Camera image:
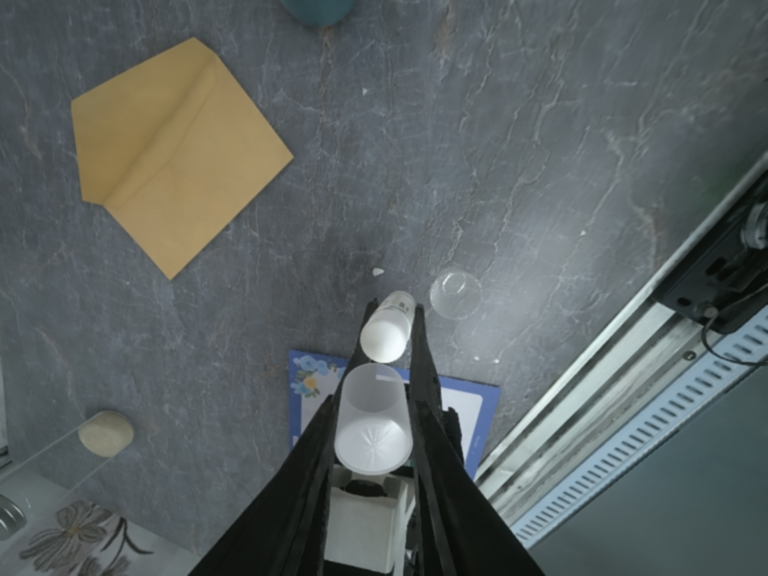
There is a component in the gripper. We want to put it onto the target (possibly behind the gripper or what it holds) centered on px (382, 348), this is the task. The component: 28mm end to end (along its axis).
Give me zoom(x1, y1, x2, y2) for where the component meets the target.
zoom(280, 300, 440, 460)
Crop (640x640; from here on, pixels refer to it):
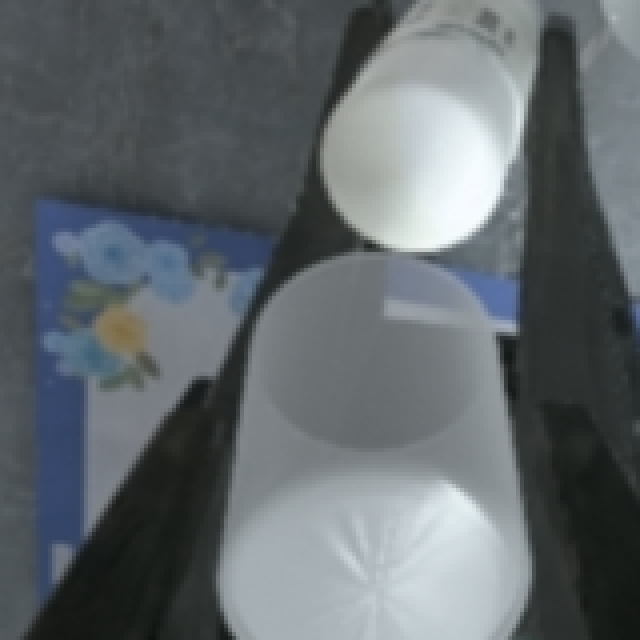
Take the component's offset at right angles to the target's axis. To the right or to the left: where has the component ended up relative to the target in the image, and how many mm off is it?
To the right, 1 mm
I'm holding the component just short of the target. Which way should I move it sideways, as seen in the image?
Left.
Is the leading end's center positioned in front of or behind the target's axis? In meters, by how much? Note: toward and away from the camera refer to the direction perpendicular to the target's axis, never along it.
0.005 m behind
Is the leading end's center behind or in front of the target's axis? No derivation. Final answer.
Behind
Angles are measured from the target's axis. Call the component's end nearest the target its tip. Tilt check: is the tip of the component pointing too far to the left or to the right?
left
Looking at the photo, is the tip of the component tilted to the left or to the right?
To the left.
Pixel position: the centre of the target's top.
(409, 195)
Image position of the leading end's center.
(374, 357)
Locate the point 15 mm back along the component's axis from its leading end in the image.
(374, 468)
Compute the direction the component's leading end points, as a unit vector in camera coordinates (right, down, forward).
[-0.04, -0.32, 0.95]
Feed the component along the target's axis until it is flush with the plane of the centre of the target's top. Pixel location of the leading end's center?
(410, 234)
